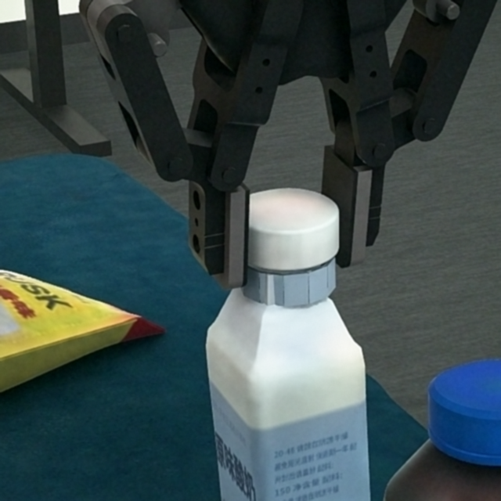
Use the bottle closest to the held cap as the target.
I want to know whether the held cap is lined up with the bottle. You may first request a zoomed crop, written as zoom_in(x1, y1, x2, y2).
zoom_in(190, 170, 350, 330)
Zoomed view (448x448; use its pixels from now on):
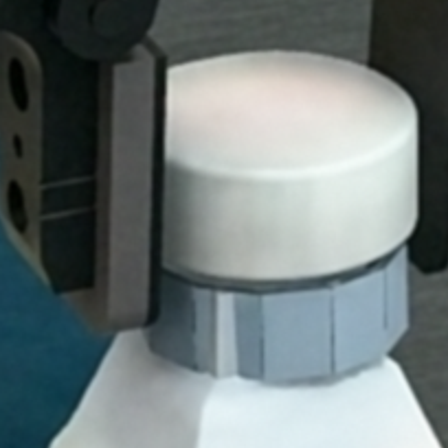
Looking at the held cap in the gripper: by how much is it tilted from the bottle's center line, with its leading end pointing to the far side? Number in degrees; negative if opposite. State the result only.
3
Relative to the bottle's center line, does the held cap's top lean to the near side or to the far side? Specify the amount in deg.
near side, 3 degrees
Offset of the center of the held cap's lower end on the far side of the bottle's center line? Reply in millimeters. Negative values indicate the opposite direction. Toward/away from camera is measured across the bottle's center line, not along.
2.2
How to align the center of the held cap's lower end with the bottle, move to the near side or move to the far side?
near side
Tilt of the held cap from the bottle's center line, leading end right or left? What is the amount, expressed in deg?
left, 1 degree
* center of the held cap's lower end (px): (266,216)
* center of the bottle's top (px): (269,242)
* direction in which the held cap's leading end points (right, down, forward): [0.01, 0.90, 0.43]
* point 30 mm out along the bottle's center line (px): (263,6)
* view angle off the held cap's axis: 65 degrees
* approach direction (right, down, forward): [0.03, 0.92, 0.38]
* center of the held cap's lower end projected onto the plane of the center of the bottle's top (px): (266,235)
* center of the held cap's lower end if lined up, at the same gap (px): (269,222)
